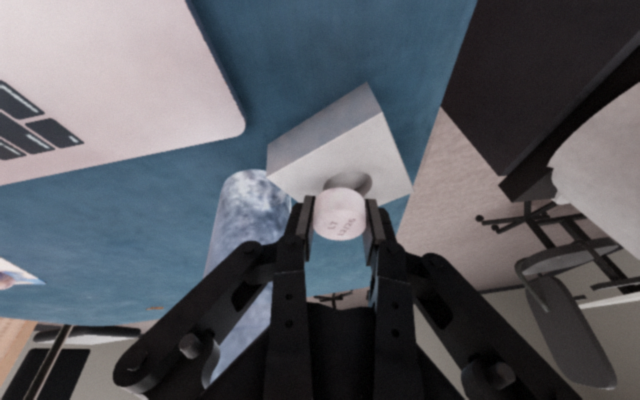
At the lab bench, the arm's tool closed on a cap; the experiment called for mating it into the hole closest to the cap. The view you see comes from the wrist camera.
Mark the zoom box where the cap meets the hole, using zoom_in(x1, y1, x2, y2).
zoom_in(260, 130, 410, 280)
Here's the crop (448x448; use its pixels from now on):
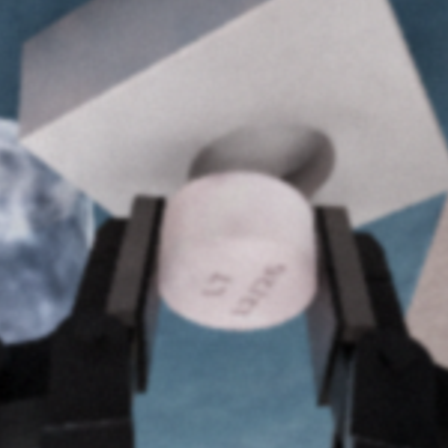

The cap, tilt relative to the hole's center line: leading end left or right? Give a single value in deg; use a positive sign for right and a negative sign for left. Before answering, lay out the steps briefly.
Leading end at (237, 223)
10 mm back along its center line: (236, 260)
If it were straight, that would be at (245, 262)
The difference has a component of 7.7 px left
At about 4.86 px/mm, that's 7.7 / 4.86 = 1.6 mm
Its rear end leans asin(1.6 / 10) = 9° that way, so its leading end points right
Final answer: +9

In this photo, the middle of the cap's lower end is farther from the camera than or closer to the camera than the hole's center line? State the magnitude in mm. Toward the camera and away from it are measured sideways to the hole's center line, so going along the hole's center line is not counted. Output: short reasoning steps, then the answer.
Leading end at (237, 223), hole at (261, 173)
Gap along the axis ≈ 15.7 mm
Pushed straight in, it lands at (226, 168)
Its miss has a component of 12.9 px closer to the camera
Scale that way ≈ 2.68 px/mm
Offset = 12.9 / 2.68 = 4.8 mm
Final answer: 4.8 mm closer

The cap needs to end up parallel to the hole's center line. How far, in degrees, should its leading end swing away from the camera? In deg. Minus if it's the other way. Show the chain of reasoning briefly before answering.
Leading end at (237, 223)
10 mm back along its center line: (236, 260)
If it were straight, that would be at (245, 262)
The difference has a component of 2.9 px closer to the camera
At about 2.5 px/mm, that's 2.9 / 2.5 = 1.2 mm
Its rear end leans asin(1.2 / 10) = 7° that way, so its leading end points farther from the camera
Final answer: -7
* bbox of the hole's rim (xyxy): [187, 119, 335, 217]
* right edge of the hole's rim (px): (336, 156)
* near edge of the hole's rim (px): (251, 123)
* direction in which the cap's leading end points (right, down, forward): [0.07, -0.75, 0.66]
